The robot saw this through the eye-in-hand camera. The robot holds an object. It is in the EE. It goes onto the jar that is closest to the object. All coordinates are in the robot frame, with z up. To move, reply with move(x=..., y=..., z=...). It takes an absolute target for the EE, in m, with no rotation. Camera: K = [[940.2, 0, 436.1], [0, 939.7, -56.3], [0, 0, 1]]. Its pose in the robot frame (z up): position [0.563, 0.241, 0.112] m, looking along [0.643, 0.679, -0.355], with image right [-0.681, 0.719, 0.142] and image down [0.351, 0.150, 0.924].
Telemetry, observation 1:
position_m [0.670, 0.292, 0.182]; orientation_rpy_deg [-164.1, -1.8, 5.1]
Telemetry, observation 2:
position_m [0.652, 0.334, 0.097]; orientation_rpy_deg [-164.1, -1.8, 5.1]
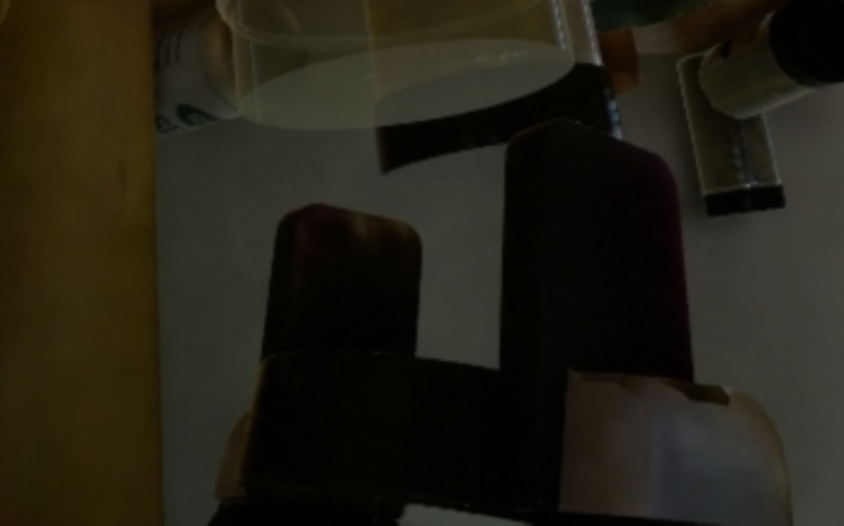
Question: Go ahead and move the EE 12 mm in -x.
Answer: move(x=0.640, y=0.334, z=0.097)
